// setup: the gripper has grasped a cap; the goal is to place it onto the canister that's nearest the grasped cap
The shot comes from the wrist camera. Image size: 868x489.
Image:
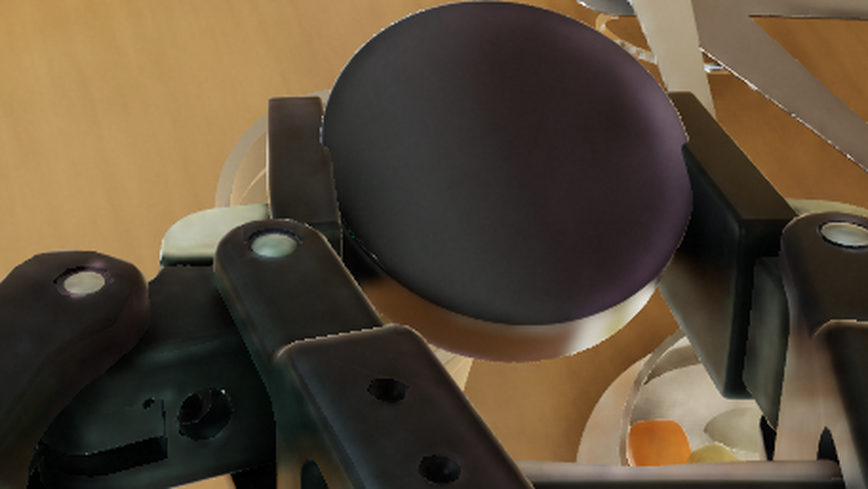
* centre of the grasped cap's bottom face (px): x=491, y=193
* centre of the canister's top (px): x=355, y=206
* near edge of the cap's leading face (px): x=467, y=359
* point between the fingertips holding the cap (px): x=473, y=158
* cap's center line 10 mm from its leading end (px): x=502, y=153

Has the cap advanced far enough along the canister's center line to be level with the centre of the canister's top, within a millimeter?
no
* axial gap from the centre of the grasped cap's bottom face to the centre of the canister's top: 11 mm
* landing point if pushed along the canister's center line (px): x=480, y=233

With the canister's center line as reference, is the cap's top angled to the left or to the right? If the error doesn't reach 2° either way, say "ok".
ok
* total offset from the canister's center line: 17 mm
